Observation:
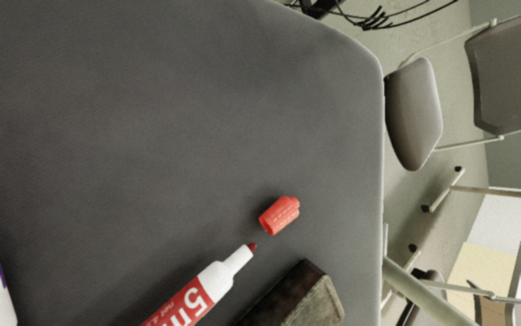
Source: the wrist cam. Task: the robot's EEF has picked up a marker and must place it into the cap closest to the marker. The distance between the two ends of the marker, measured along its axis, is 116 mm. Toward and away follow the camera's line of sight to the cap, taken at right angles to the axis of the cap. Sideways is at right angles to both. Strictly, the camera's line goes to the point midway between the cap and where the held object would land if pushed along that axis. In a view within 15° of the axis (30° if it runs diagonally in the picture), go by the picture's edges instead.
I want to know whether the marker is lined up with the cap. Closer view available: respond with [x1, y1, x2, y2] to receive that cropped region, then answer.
[220, 190, 320, 290]
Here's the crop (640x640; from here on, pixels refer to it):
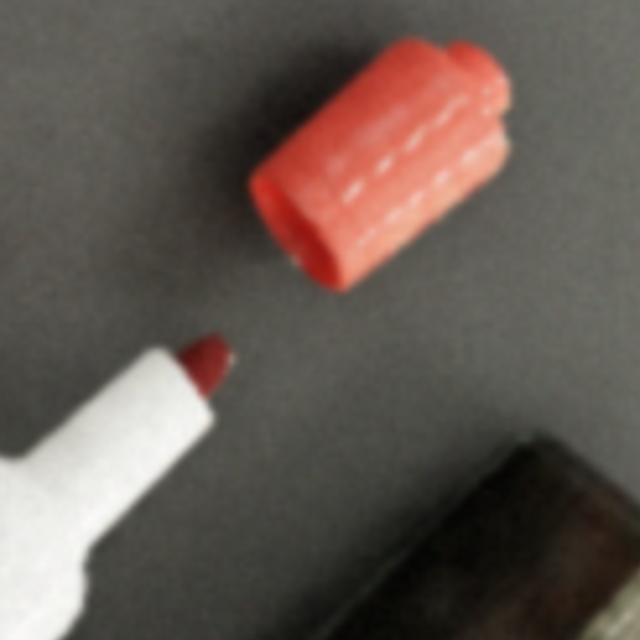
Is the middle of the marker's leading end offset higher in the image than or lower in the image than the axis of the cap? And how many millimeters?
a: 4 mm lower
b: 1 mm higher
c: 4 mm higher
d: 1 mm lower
a
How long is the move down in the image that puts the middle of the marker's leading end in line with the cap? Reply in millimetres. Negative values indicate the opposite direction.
-4
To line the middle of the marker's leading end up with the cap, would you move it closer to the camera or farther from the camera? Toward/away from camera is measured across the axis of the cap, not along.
Farther
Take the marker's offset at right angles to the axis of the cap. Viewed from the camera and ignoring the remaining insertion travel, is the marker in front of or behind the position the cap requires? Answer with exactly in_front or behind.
in_front
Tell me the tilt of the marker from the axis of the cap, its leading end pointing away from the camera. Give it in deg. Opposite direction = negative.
-3
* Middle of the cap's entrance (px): [295, 232]
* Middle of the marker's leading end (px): [224, 345]
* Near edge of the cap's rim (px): [308, 219]
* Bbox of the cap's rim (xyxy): [254, 180, 338, 285]
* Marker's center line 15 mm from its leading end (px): [102, 459]
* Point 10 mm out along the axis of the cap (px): [224, 293]
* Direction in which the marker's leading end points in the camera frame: [0.74, -0.53, 0.40]
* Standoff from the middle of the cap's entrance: 14 mm
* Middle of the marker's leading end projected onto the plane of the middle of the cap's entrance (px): [332, 250]
